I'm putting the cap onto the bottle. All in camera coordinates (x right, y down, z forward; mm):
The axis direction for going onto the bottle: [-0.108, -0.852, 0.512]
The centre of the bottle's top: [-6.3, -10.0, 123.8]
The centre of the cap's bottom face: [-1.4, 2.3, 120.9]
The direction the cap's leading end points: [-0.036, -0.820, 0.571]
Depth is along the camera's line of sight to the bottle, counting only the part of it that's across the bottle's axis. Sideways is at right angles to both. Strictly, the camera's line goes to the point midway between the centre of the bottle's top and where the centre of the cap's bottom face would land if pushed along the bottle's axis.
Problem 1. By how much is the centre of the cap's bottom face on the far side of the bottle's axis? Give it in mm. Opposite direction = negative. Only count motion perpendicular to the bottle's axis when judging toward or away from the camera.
4
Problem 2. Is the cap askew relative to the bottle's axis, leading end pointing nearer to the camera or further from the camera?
Further
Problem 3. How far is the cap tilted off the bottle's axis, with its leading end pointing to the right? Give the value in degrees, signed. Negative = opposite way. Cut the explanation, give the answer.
4
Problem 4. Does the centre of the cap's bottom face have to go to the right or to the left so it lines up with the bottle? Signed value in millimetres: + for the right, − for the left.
-3
